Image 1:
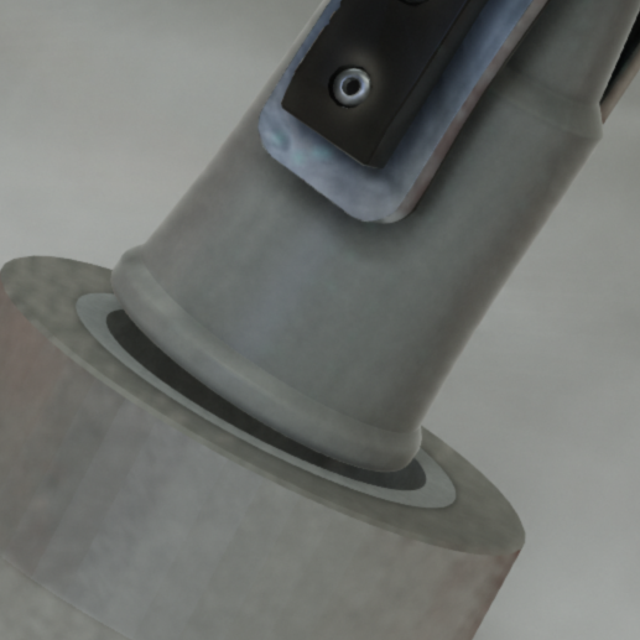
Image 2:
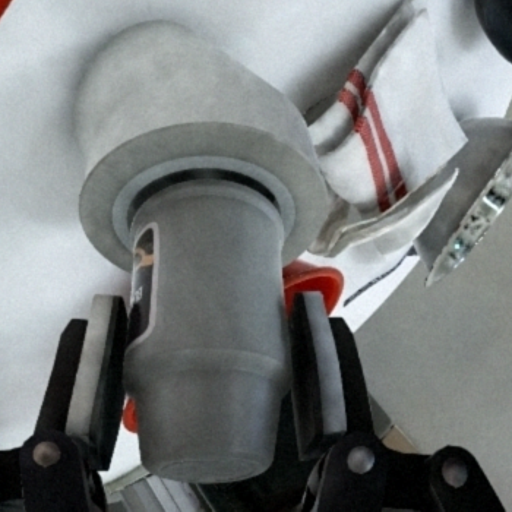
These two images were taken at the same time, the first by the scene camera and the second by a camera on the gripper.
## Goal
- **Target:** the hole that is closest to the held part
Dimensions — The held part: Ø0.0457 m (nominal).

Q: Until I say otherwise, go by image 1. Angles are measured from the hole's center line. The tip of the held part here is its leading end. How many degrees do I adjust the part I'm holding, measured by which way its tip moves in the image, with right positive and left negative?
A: 6°
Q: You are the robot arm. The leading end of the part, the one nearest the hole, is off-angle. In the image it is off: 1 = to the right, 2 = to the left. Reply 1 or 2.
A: 2
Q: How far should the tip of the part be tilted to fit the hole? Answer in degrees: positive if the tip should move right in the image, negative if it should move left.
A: +6°
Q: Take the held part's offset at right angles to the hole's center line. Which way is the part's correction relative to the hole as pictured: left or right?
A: Right
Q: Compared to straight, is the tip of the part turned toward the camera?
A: No
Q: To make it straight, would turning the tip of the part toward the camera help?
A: Yes
